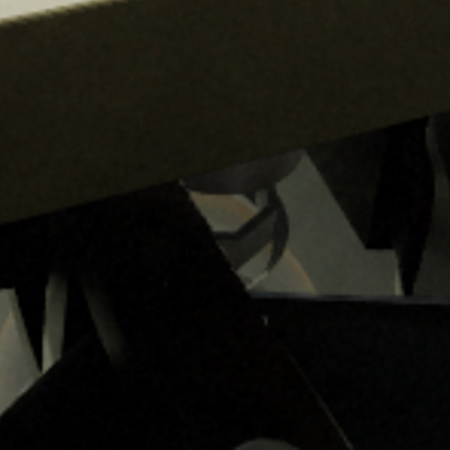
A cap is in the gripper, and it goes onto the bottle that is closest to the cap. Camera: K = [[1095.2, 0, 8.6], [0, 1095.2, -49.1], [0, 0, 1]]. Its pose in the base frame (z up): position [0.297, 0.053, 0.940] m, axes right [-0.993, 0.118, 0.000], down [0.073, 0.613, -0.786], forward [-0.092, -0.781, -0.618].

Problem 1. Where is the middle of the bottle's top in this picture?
[202, 180]
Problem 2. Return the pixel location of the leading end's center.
[209, 126]
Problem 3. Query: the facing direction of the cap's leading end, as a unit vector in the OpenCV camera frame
[0.00, 0.83, 0.56]
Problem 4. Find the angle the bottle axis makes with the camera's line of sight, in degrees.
41
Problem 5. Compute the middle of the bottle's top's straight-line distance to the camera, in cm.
16.7 cm
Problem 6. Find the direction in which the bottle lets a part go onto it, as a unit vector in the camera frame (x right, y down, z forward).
[0.00, 0.79, 0.62]
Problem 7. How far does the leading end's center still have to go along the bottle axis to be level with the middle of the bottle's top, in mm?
6.0 mm
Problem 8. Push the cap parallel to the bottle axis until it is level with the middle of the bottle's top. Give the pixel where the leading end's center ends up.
[204, 154]
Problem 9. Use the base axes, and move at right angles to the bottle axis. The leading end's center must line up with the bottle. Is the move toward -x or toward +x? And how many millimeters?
1.6 mm +x
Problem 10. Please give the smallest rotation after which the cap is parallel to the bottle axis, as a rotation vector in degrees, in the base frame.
[-4, 1, 0]
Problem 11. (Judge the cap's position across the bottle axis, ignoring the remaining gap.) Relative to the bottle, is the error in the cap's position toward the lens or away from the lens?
Away from the lens
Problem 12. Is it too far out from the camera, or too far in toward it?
Too far out from the camera, 5.2 mm.
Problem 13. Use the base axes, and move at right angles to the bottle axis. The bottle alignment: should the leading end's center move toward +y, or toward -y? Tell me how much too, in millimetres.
5.0 mm +y
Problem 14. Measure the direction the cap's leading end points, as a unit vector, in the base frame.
[0.01, 0.07, -1.00]
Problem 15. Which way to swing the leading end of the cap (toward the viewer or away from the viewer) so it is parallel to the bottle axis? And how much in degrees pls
4° away
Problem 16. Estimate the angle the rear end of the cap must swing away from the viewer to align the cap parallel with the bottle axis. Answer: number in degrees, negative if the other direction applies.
-4
